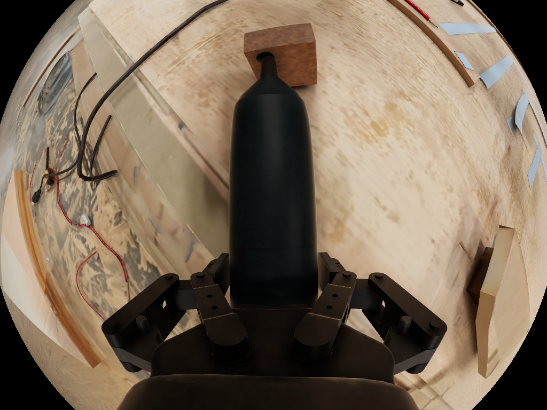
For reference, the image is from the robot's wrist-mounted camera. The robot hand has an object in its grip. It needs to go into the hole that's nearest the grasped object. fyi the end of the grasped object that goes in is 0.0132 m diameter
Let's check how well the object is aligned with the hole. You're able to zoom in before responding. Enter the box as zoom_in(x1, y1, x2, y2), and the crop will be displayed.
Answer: zoom_in(220, 20, 320, 120)
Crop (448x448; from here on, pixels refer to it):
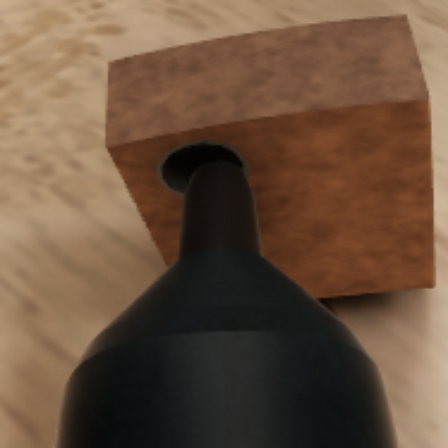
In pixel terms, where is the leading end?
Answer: x=218, y=179
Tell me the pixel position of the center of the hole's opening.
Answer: x=202, y=170
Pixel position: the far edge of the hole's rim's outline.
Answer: x=204, y=196
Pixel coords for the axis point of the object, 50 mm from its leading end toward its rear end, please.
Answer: x=222, y=389
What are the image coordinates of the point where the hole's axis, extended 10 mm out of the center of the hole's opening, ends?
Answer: x=204, y=208
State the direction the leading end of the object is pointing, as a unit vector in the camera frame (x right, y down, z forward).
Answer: [-0.02, -0.99, 0.11]
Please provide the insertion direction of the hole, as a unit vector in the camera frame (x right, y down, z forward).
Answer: [-0.05, -1.00, 0.03]
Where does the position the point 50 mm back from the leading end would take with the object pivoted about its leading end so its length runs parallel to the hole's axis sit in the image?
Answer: x=231, y=401
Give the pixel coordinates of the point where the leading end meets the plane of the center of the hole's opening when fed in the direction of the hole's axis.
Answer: x=218, y=172
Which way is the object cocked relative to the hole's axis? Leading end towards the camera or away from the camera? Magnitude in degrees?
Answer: away, 4.5°
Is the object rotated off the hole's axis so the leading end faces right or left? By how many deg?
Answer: right, 1.4°
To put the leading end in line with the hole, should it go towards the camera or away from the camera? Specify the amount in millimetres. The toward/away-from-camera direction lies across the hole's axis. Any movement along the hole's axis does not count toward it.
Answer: towards, 1 mm
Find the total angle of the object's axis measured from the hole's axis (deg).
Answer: 4.7°
